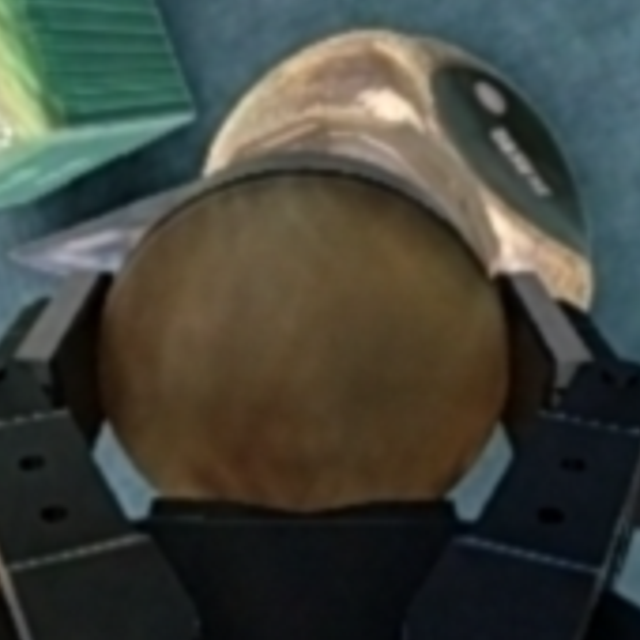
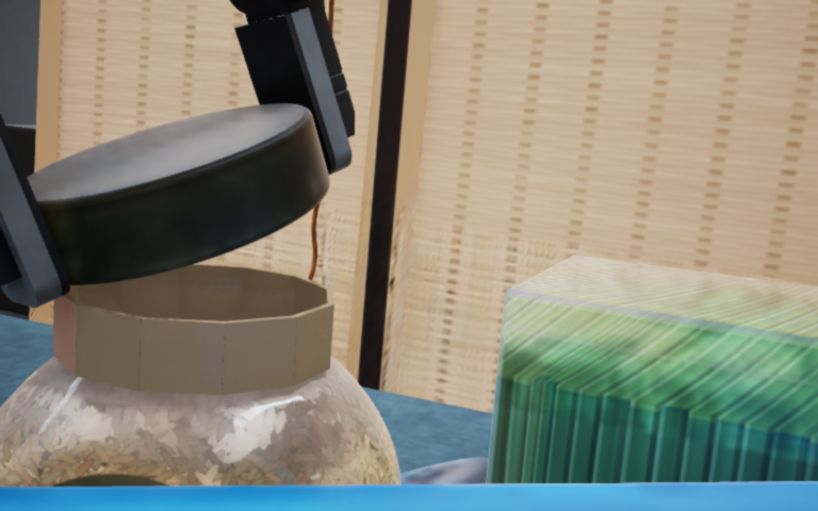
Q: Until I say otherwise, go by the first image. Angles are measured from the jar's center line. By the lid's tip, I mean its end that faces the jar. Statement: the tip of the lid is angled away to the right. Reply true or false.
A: false
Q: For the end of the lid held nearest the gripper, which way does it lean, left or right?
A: right
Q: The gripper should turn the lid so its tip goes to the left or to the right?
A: So the tip goes to the right.
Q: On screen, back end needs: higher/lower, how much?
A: Higher, 4°
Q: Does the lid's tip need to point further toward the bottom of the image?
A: Yes
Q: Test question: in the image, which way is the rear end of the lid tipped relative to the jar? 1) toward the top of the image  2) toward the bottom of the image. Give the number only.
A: 2
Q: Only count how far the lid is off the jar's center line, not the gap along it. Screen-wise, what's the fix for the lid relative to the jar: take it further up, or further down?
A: Take it further up on the screen.
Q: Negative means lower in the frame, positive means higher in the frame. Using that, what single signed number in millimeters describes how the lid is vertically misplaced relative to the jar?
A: -8 mm
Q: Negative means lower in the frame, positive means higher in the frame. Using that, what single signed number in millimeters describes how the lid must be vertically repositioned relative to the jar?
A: +8 mm
